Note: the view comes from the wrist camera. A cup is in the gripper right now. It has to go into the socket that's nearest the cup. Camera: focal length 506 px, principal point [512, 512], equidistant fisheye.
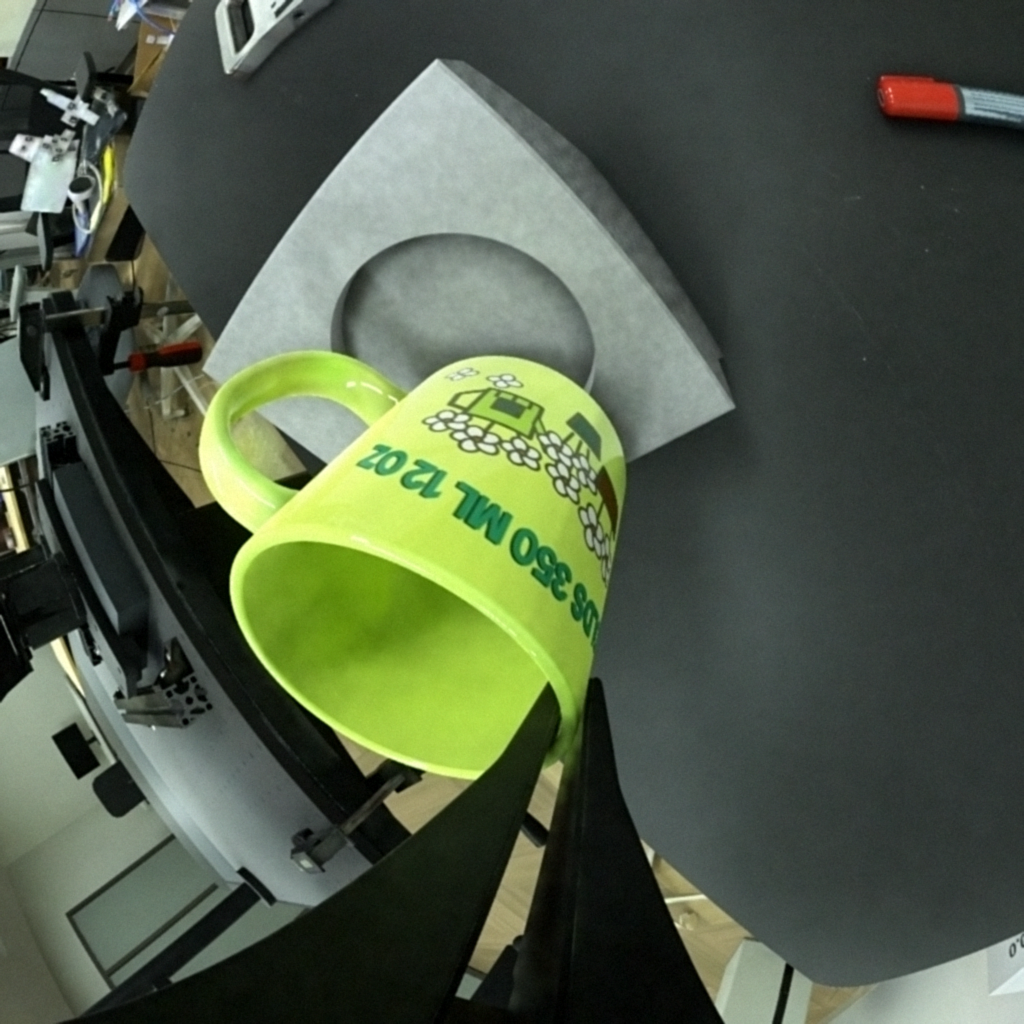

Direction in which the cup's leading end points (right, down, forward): [0.28, -0.57, 0.78]
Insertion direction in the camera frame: [0.12, -0.75, 0.65]
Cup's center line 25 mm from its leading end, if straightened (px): [498, 521]
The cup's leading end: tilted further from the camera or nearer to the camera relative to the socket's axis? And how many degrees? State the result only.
10° further
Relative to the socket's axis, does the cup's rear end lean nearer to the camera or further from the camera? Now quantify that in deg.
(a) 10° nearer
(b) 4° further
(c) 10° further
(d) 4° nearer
a
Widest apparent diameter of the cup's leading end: 233 px
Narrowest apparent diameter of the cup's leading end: 193 px
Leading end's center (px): [507, 467]
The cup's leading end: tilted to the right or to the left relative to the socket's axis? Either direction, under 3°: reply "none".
Right
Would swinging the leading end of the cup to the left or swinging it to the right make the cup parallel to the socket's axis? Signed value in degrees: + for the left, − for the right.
12
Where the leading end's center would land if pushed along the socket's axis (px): [511, 446]
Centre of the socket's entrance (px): [457, 362]
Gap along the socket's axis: 11.2 mm
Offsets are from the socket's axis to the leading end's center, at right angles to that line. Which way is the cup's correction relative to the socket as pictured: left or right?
Left
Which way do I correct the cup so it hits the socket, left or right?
left
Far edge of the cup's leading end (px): [479, 548]
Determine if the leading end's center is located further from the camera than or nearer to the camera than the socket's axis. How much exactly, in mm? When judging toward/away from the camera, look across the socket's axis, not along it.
30.7 mm further
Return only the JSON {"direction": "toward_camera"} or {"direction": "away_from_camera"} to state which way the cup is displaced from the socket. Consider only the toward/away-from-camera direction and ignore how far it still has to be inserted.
{"direction": "away_from_camera"}
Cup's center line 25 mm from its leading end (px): [485, 507]
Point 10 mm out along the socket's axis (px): [451, 379]
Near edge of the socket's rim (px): [484, 236]
